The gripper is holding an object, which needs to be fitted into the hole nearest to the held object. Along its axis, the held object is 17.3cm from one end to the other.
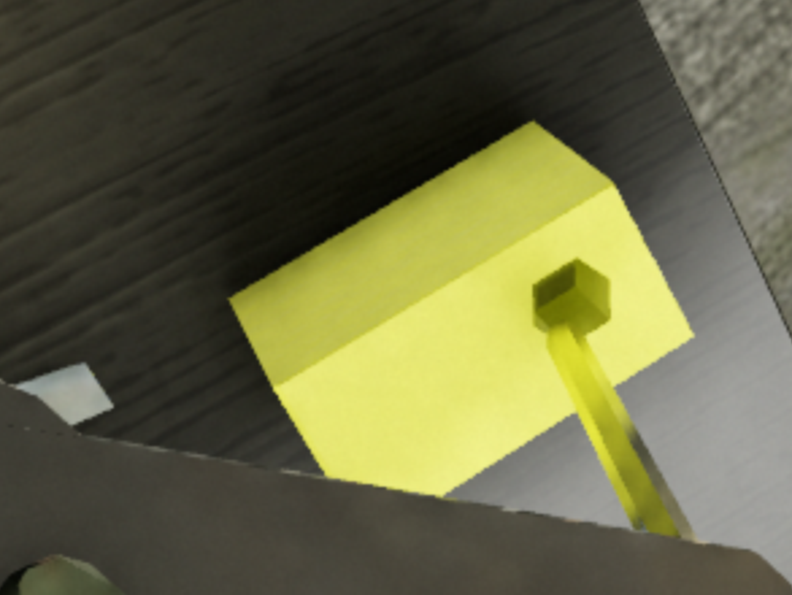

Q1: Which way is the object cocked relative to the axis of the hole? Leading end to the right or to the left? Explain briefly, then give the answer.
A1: Leading end at (562, 337)
50 mm back along its center line: (639, 432)
If it were straight, that would be at (689, 470)
The difference has a component of 48.4 px to the left
At about 9.51 px/mm, that's 48.4 / 9.51 = 5.1 mm
Its back end leans asin(5.1 / 50) = 6° that way, so its leading end points to the right
=> right

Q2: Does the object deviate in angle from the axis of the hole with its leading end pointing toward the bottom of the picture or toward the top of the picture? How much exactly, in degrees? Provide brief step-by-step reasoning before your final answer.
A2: Leading end at (562, 337)
50 mm back along its center line: (639, 432)
If it were straight, that would be at (689, 470)
The difference has a component of 44.0 px toward the top of the picture
At about 9.44 px/mm, that's 44.0 / 9.44 = 4.7 mm
Its back end leans asin(4.7 / 50) = 5° that way, so its leading end points toward the bottom of the picture
=> 5° down

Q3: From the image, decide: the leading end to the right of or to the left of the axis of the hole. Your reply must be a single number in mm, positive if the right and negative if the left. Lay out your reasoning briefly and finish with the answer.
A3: Leading end at (562, 337), hole at (571, 302)
Gap along the axis ≈ 0.8 mm
Pushed straight in, it lands at (560, 335)
Its miss has a component of 12.1 px to the left
Scale that way ≈ 8.05 px/mm
Offset = 12.1 / 8.05 = 1.5 mm
=> -1.5

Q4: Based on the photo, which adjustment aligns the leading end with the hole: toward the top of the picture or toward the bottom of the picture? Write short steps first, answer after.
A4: Leading end at (562, 337), hole at (571, 302)
Gap along the axis ≈ 0.8 mm
Pushed straight in, it lands at (560, 335)
Its miss has a component of 31.3 px toward the bottom of the picture
Scale that way ≈ 7.94 px/mm
Offset = 31.3 / 7.94 = 3.9 mm
=> up

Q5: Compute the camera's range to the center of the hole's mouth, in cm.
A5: 29.3 cm
